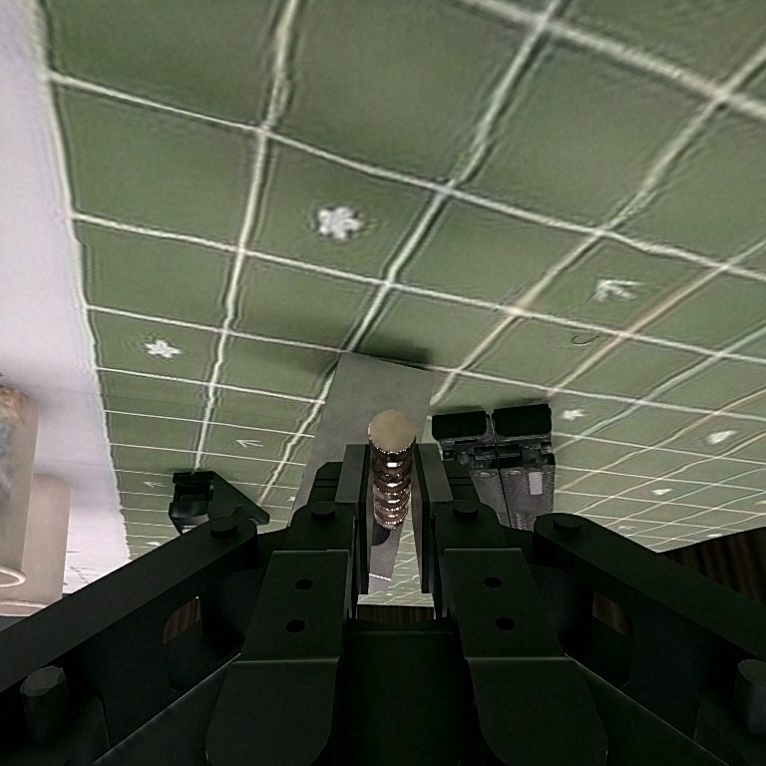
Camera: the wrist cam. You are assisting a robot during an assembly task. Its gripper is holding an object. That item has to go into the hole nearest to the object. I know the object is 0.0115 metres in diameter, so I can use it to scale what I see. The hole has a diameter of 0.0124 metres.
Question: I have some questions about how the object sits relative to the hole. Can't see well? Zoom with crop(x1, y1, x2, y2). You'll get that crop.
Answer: crop(330, 470, 440, 580)
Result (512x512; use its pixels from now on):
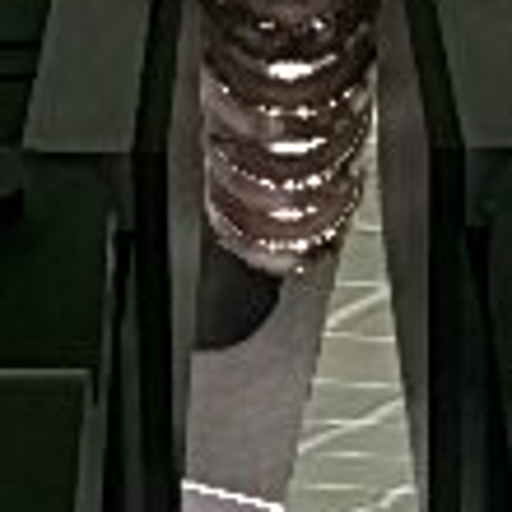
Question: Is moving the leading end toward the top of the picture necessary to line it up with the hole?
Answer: no
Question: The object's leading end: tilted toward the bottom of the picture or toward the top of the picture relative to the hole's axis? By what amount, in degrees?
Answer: down, 1 degree
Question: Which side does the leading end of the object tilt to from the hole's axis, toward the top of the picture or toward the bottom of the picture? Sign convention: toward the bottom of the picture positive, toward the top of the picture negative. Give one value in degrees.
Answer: 1
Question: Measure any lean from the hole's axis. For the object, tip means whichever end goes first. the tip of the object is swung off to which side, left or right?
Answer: right
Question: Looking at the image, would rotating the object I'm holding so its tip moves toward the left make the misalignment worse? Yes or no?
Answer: No
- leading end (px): [283, 226]
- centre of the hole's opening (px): [202, 270]
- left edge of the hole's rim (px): [120, 269]
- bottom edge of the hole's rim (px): [201, 352]
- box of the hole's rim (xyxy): [121, 191, 282, 352]
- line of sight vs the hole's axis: 13 degrees
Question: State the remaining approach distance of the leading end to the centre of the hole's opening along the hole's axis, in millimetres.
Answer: Unclear from nearly end-on: probably 0 to 11 mm. A look from the side would settle it.
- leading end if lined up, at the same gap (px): [202, 267]
